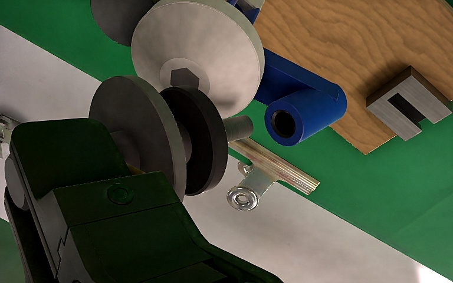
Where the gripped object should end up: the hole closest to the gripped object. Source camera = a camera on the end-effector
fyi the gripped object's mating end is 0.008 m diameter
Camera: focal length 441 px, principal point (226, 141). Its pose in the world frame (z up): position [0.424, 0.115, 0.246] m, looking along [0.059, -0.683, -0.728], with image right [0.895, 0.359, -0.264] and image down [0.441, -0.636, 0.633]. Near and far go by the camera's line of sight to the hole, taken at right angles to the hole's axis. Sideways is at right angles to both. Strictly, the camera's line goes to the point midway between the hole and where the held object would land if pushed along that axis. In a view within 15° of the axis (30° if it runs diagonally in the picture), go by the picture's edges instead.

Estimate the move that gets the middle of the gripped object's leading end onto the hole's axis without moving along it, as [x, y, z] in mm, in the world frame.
[7.4, 6.0, 4.0]
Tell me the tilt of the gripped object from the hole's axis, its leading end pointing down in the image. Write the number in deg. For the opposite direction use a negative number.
9
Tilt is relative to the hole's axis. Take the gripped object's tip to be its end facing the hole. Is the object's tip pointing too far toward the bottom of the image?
Yes
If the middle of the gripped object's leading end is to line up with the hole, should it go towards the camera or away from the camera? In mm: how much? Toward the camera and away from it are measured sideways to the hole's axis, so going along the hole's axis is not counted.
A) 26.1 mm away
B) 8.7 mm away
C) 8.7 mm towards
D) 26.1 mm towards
C
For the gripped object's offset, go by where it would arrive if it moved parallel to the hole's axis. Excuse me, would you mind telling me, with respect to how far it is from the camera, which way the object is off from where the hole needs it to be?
Too far from the camera
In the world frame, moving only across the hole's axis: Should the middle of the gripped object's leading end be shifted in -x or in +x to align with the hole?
+x
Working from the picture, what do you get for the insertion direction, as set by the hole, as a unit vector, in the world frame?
[0.47, 0.00, -0.88]
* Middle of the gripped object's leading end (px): (246, 125)
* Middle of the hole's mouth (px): (283, 123)
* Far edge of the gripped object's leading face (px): (239, 129)
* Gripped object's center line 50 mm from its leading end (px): (122, 156)
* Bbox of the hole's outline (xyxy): [272, 111, 293, 135]
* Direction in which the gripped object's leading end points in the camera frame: [0.72, -0.19, 0.67]
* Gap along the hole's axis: 7.6 mm
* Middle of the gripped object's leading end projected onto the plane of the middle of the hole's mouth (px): (259, 119)
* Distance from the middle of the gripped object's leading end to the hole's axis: 10.3 mm
